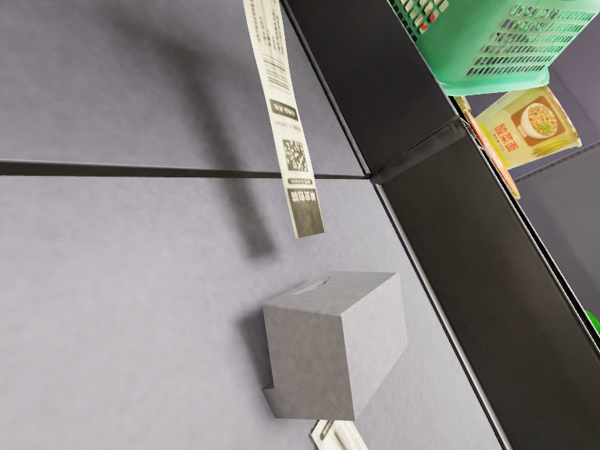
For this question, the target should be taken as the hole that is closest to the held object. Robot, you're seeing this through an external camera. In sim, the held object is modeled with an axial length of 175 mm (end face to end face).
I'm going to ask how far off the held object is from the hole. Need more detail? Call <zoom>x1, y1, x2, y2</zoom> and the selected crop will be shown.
<zoom>230, 80, 520, 370</zoom>
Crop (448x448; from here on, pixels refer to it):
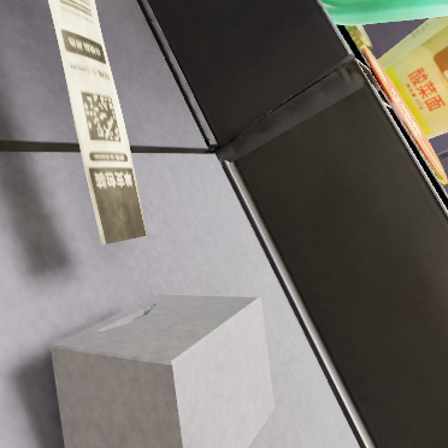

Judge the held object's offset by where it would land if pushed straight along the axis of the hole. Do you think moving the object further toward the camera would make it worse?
No

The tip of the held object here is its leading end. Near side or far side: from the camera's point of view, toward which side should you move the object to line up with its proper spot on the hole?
Near side

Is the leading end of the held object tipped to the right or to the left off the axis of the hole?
Right

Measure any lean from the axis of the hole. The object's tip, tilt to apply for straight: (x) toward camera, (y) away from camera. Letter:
y
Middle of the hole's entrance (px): [134, 316]
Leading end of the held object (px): [128, 239]
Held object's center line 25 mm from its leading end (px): [112, 166]
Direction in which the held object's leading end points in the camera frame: [0.20, 0.98, -0.04]
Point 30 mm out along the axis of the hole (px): [122, 225]
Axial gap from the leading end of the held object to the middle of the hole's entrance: 25 mm
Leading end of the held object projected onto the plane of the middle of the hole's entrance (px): [137, 313]
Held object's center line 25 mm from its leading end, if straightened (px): [118, 165]
